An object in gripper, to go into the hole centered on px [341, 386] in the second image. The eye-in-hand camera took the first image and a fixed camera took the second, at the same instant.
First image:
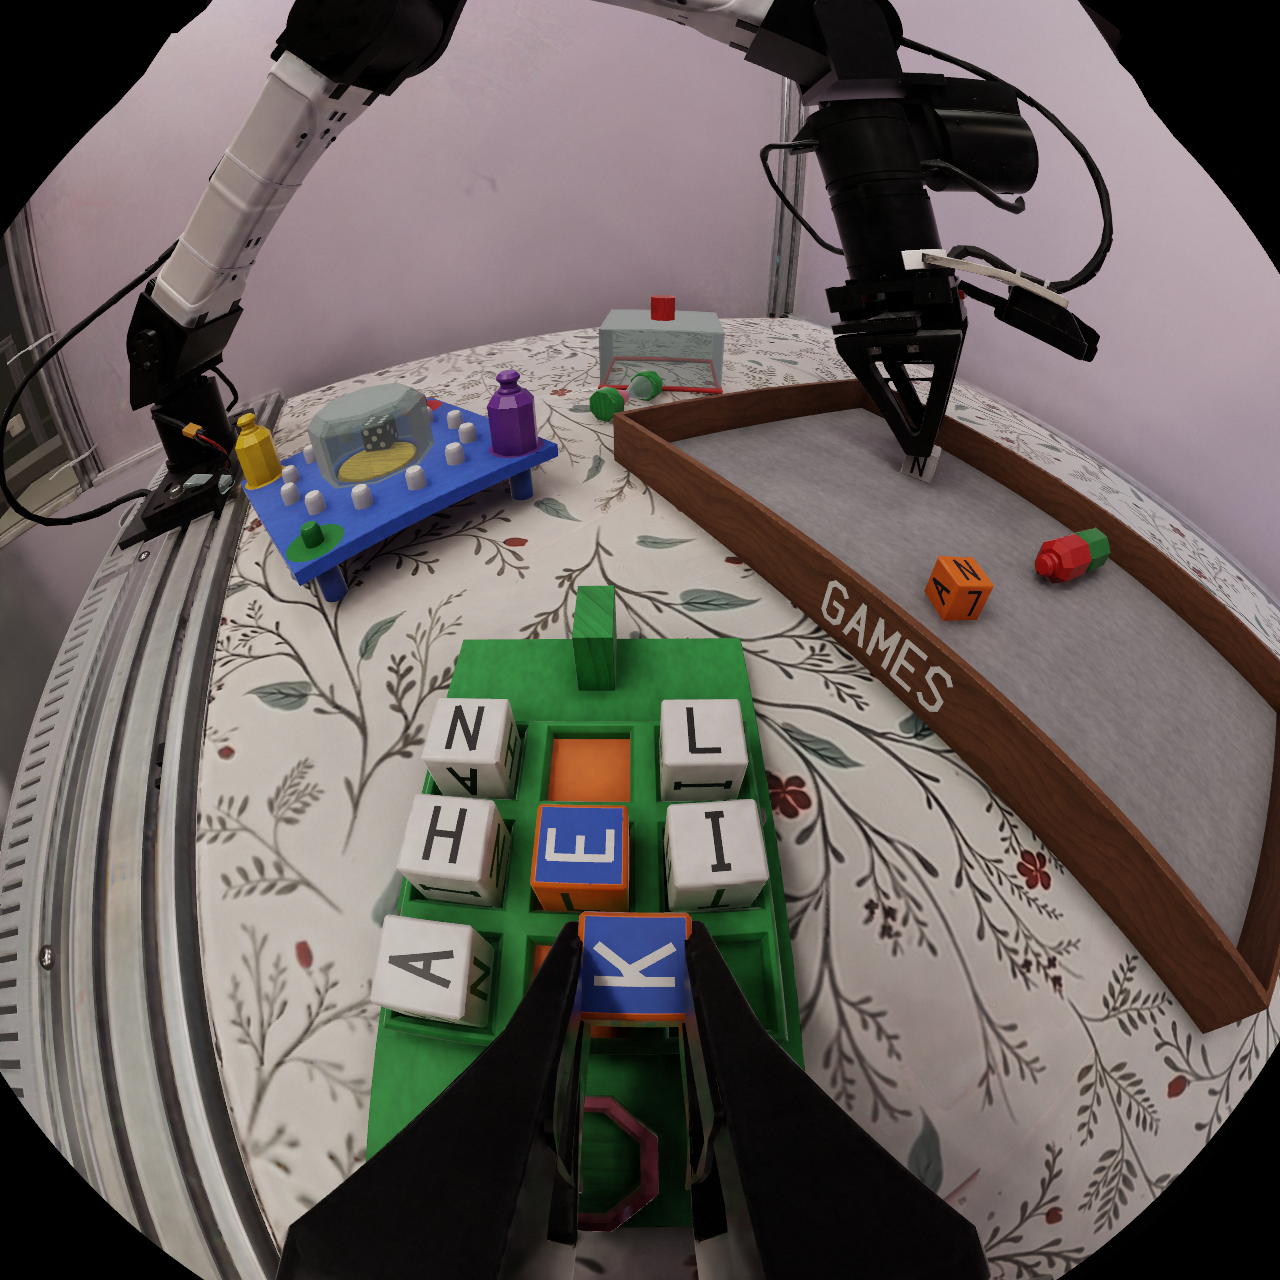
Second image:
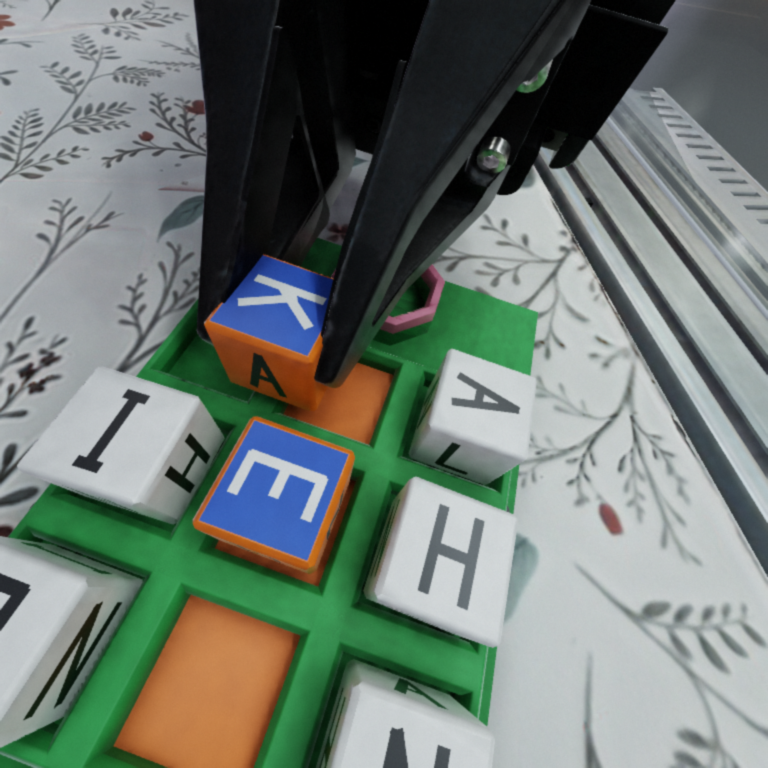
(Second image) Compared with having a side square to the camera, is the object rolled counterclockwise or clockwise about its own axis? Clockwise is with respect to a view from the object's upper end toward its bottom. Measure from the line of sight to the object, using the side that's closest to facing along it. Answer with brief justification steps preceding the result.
Across its bottom, its midline runs from (251, 347) to (333, 377)
Square to the camera, that would run from (245, 368) to (336, 356)
So it's rolled about 33° clockwise
So: clockwise

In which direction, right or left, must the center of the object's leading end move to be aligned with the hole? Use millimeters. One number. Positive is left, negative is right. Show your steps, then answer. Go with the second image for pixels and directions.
Bottom at (292, 362), hole at (341, 386)
Gap along the axis ≈ 5.3 mm
Pushed straight in, it lands at (293, 373)
Its miss has a component of 47.4 px left
Scale that way ≈ 4.28 px/mm
Offset = 47.4 / 4.28 = 11.1 mm
So: -11.1

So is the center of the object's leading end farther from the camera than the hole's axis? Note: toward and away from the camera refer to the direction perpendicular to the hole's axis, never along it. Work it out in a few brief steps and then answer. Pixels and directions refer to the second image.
Bottom at (292, 362), hole at (341, 386)
Gap along the axis ≈ 5.3 mm
Pushed straight in, it lands at (293, 373)
Its miss has a component of 13.5 px farther from the camera
Scale that way ≈ 3.67 px/mm
Offset = 13.5 / 3.67 = 3.7 mm
So: yes
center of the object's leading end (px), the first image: (634, 981)
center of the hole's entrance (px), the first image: (579, 988)
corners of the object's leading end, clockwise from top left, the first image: (587, 934), (682, 936), (684, 1027), (582, 1025)
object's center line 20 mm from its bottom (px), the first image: (634, 964)
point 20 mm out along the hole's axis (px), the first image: (568, 974)
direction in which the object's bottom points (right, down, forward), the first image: [-0.01, 0.71, 0.70]
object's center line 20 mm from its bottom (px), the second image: (282, 301)
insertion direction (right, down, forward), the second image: [-0.14, 0.48, 0.86]
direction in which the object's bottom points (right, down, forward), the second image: [-0.13, 0.49, 0.86]
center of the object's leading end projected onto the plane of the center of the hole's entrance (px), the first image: (634, 984)
